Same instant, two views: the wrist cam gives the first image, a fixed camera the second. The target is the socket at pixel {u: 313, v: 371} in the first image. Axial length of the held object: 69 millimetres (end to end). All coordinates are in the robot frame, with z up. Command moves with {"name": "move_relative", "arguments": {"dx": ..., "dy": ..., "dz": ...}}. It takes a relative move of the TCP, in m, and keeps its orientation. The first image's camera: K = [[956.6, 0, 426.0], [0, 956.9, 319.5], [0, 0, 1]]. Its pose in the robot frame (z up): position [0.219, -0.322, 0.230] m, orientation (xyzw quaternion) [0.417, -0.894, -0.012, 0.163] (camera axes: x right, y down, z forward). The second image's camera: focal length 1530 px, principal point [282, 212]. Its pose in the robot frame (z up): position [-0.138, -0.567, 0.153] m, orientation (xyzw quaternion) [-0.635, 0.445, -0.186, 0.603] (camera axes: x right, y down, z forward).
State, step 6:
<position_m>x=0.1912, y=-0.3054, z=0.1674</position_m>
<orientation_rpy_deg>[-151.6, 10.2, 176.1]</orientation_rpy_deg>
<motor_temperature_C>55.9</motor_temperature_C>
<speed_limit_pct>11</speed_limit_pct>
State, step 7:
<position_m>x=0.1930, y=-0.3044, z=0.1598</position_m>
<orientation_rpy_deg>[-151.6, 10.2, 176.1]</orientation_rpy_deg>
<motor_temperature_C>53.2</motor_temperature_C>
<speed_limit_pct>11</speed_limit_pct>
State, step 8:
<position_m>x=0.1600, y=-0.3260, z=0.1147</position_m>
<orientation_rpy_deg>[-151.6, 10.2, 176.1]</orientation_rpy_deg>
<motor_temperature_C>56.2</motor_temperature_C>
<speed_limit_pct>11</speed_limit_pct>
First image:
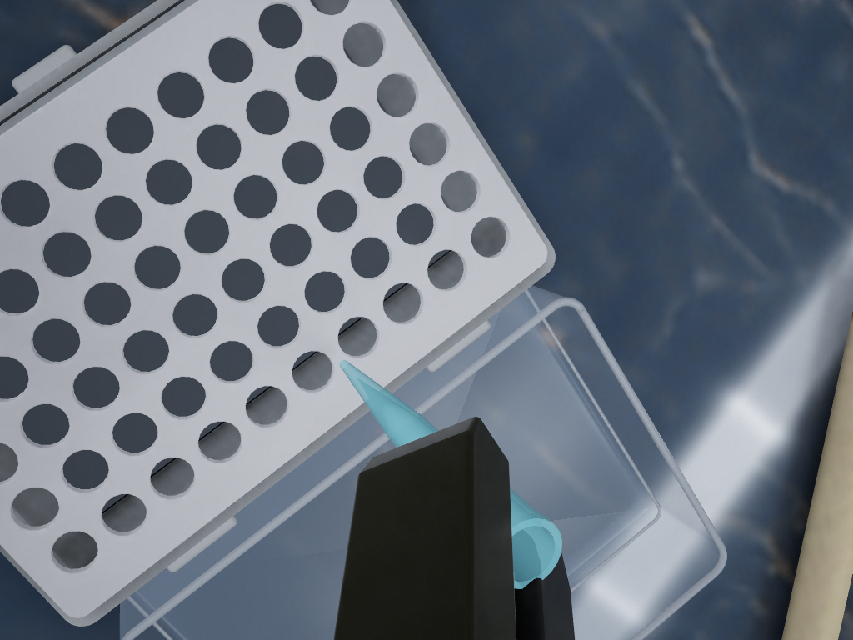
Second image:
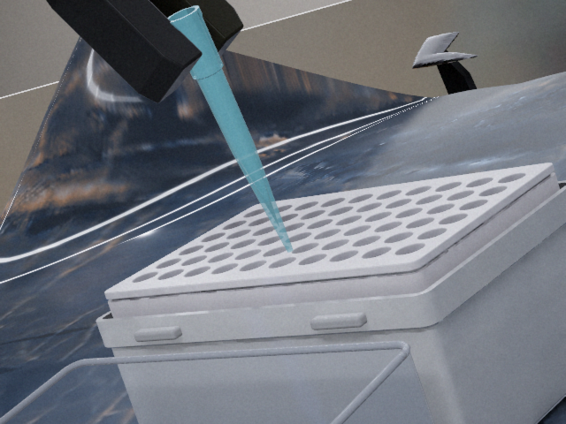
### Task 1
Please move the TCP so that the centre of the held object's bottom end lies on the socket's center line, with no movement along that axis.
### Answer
{"name": "move_relative", "arguments": {"dx": 0.0017, "dy": 0.0051, "dz": 0.0000}}
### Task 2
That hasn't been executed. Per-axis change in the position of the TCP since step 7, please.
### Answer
x=-0.0330, y=-0.0216, z=-0.0451
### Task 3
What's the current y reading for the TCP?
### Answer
-0.3260 m
